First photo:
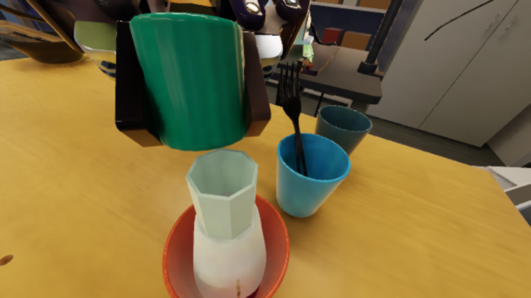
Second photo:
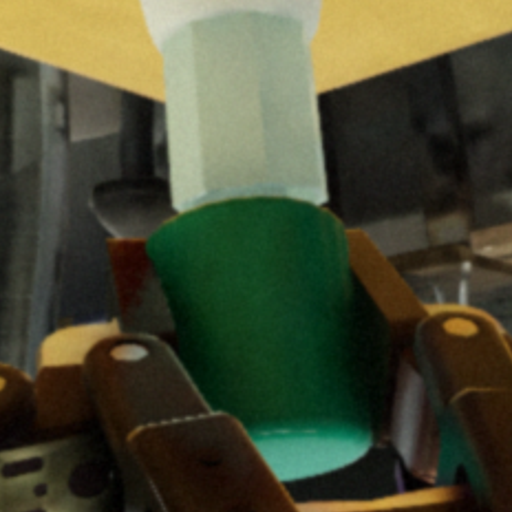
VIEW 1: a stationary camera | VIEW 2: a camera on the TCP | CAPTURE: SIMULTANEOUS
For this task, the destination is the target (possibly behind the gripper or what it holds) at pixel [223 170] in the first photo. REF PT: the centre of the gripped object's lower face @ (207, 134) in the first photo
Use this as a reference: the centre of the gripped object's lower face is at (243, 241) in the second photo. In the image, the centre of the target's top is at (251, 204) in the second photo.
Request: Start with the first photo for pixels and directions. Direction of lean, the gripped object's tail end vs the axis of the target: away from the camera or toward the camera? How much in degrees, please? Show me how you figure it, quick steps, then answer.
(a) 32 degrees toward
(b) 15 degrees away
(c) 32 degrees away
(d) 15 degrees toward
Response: If it were straight, the gripped object would be seen about 55° from end-on
It's seen about 70° from end-on
Its tail end leans 70 - 55 = 15° away from the camera, so its leading end points toward the camera
=> b

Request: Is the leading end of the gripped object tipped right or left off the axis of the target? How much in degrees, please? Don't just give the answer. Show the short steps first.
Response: Leading end at (207, 134)
30 mm back along its center line: (194, 53)
If it were straight, that would be at (197, 55)
The difference has a component of 3.0 px left
At about 3.27 px/mm, that's 3.0 / 3.27 = 0.9 mm
Its tail end leans asin(0.9 / 30) = 2° that way, so its leading end points right
=> right, 2 degrees

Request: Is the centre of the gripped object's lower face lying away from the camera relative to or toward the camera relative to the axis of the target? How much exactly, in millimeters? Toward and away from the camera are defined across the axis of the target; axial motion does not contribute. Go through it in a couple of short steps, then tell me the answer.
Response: The first photo: leading end at (207, 134), target at (223, 170)
The second photo: leading end at (243, 241), target at (251, 204)
Let g be the gap along the axis, d the offset away from the first photo's camera, and s the offset to the right in the first photo
s ≈ -4.9 mm
In the first photo it looks 15.5 mm out along the axis: 0.69 g + 0.73 d + 0.03 s = 15.5
In the second photo it looks 6.2 mm out along the axis: 0.97 g - 0.22 d + 0.05 s = 6.2
Solving: g = 9.5 mm, d = 12.5 mm
=> away, 12.5 mm
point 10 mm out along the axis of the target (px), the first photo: (222, 151)
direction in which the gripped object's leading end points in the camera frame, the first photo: [0.00, 0.90, 0.44]
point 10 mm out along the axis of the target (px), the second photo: (255, 257)
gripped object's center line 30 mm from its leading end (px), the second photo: (261, 412)
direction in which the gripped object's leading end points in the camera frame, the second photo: [-0.02, -0.84, 0.55]
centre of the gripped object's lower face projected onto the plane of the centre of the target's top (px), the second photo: (239, 187)
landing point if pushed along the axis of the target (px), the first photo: (210, 151)

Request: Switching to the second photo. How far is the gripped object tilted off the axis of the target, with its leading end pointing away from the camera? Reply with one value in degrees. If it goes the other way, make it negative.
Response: 15

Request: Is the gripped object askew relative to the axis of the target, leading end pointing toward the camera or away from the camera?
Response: away
